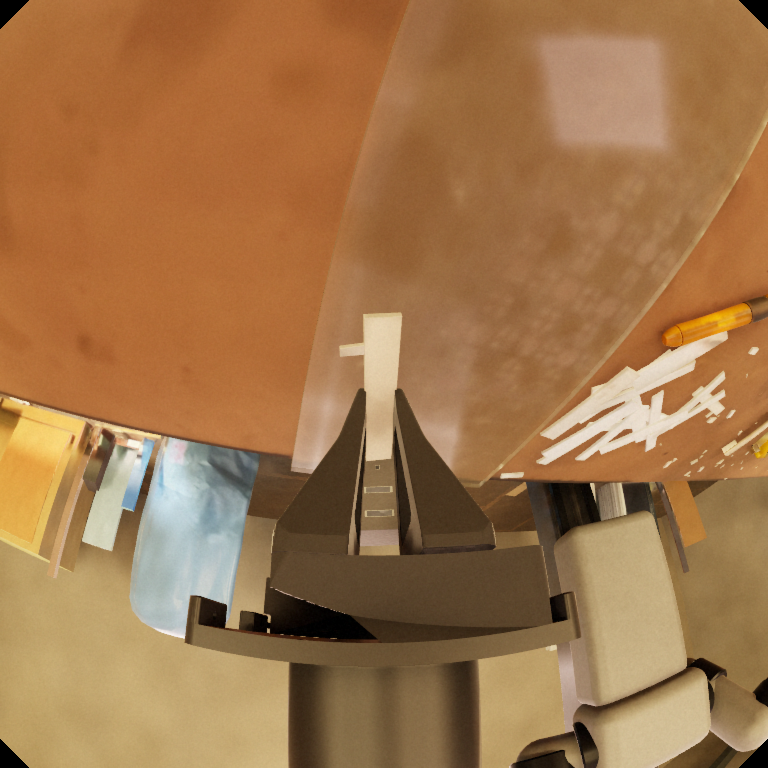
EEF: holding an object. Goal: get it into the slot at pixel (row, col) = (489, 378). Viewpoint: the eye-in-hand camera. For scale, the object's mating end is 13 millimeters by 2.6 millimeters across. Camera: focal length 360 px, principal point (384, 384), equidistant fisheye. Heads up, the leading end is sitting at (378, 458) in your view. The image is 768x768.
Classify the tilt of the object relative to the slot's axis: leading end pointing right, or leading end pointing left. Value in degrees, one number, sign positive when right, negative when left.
0
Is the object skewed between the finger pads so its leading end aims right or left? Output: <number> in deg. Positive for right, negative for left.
1
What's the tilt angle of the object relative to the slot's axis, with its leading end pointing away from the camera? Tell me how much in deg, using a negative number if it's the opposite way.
-5
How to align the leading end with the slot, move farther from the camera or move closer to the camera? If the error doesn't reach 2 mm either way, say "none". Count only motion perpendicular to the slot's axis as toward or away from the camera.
Closer
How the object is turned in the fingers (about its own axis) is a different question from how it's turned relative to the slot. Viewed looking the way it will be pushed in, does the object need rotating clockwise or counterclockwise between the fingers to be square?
clockwise
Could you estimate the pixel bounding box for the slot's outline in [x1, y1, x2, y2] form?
[365, 486, 390, 492]
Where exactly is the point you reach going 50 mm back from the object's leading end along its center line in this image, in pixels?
(379, 388)
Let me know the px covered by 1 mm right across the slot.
1.8
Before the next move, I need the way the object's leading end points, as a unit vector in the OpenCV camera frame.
[-0.02, 0.72, 0.70]
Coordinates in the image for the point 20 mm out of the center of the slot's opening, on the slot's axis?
(378, 473)
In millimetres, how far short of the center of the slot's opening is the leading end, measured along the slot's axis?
26 mm
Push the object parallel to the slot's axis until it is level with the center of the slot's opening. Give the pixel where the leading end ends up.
(378, 480)
